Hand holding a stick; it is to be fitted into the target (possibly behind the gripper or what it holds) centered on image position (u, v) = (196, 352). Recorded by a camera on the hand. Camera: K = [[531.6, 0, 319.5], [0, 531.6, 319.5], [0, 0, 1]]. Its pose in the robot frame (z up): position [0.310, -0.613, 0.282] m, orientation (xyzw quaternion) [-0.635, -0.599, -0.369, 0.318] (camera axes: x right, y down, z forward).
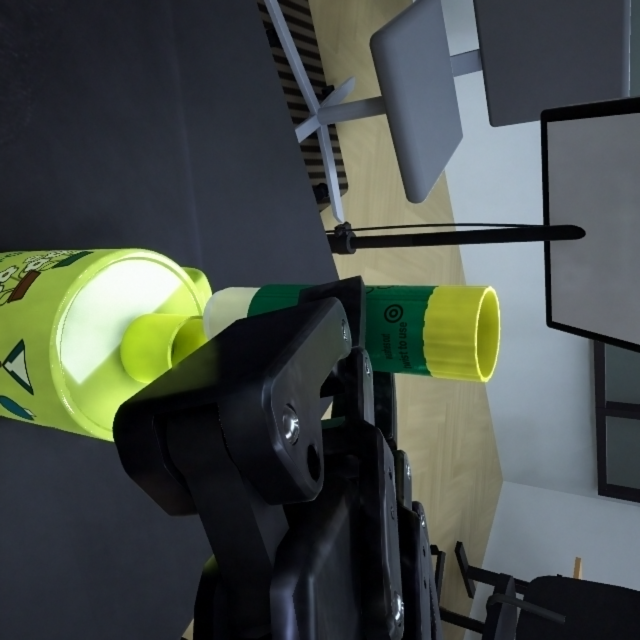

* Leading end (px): [222, 319]
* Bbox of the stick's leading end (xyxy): [201, 289, 241, 349]
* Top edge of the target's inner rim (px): [199, 318]
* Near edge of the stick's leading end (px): [201, 317]
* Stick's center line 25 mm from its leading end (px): [270, 322]
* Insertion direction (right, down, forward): [-0.85, -0.04, 0.53]
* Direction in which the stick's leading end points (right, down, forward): [-0.85, -0.04, 0.52]
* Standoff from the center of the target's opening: 0.55 cm
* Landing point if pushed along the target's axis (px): [212, 319]
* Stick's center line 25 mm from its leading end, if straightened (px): [270, 321]

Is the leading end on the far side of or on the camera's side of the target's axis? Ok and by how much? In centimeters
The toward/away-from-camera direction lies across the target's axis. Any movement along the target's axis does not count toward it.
0.80 cm to the far side

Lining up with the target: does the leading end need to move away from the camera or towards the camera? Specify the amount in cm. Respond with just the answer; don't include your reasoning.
0.80 cm towards

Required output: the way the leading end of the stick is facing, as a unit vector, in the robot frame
[0.00, 0.00, -1.00]

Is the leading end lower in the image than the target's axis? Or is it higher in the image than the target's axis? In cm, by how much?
1.45 cm higher

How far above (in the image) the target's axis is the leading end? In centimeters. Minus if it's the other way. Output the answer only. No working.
1.45

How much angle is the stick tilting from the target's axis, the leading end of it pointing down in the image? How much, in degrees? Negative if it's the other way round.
0

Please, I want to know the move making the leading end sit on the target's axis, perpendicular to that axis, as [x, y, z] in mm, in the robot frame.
[13.1, -10.2, 0.0]

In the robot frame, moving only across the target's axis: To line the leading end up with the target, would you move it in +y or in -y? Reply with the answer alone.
-y

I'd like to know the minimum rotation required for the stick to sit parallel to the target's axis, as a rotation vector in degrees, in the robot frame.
[0, 0, 0]

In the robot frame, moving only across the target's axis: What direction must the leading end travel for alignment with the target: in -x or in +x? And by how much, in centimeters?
1.31 cm +x
